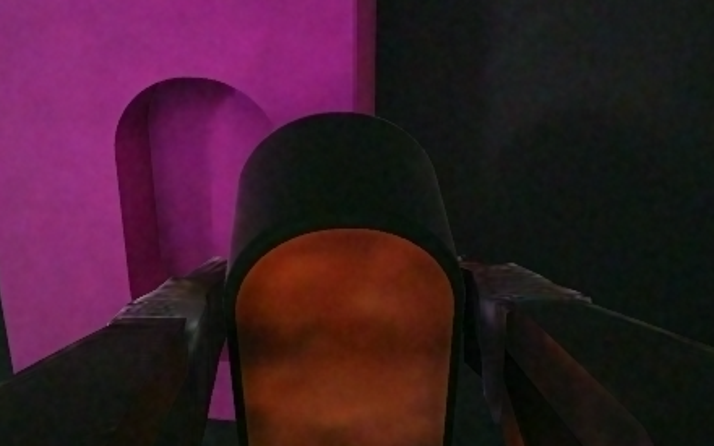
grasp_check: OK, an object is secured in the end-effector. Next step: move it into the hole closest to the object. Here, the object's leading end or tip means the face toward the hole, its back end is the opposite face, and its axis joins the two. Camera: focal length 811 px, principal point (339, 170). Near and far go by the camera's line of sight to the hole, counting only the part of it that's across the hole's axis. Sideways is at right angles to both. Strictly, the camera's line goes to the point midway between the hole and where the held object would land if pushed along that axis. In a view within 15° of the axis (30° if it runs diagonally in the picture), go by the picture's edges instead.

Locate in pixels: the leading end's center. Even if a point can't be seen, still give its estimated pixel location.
(338, 263)
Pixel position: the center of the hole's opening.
(203, 228)
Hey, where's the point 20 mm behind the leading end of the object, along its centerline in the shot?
(342, 334)
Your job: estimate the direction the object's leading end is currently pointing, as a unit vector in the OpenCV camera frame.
[-0.04, -0.52, 0.85]
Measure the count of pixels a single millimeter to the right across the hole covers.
4.5
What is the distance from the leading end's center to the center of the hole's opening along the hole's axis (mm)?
19
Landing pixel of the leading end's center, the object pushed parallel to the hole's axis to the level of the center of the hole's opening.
(351, 224)
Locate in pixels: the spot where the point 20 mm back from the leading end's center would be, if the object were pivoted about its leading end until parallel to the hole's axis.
(321, 316)
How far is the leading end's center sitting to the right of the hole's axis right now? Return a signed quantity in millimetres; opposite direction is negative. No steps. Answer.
29
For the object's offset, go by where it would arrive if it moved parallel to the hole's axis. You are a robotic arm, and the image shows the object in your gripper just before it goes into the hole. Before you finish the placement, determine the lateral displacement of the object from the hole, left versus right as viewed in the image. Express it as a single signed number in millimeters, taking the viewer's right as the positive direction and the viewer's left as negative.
+29 mm
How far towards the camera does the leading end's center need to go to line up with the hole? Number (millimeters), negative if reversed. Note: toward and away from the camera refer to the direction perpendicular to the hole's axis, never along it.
-18
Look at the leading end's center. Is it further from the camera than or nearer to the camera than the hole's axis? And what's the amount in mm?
18 mm nearer
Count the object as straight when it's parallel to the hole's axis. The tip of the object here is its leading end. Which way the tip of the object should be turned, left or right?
It should be turned to the right.
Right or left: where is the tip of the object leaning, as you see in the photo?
left
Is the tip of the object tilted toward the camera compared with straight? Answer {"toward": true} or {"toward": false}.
{"toward": true}
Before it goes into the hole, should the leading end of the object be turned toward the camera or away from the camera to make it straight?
away
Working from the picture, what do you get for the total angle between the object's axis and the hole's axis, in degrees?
15
